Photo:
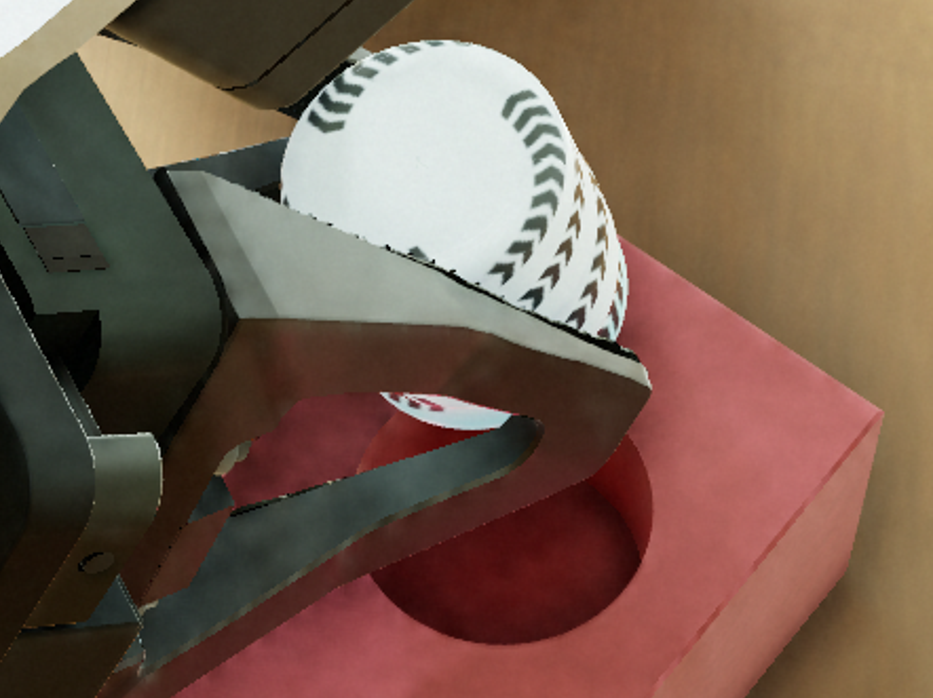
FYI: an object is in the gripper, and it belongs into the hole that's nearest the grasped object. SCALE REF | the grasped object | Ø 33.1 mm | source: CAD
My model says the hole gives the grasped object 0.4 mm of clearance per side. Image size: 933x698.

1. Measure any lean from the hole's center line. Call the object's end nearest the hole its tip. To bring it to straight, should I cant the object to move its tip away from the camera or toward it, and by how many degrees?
Tip toward the camera, 4°

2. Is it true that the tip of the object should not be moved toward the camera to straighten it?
No

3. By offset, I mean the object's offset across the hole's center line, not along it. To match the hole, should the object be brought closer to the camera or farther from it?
Closer

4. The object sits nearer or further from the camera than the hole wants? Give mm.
Further, 22 mm.

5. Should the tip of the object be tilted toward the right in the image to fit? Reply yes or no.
no

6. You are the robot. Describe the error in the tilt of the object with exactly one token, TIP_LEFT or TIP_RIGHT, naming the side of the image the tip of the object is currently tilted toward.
TIP_RIGHT
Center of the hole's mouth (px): [502, 506]
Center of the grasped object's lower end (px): [489, 303]
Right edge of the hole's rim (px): [653, 510]
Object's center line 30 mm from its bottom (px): [427, 178]
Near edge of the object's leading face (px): [487, 433]
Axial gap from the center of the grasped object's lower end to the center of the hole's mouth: 7 mm
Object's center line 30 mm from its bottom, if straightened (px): [492, 162]
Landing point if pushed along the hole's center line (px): [488, 333]
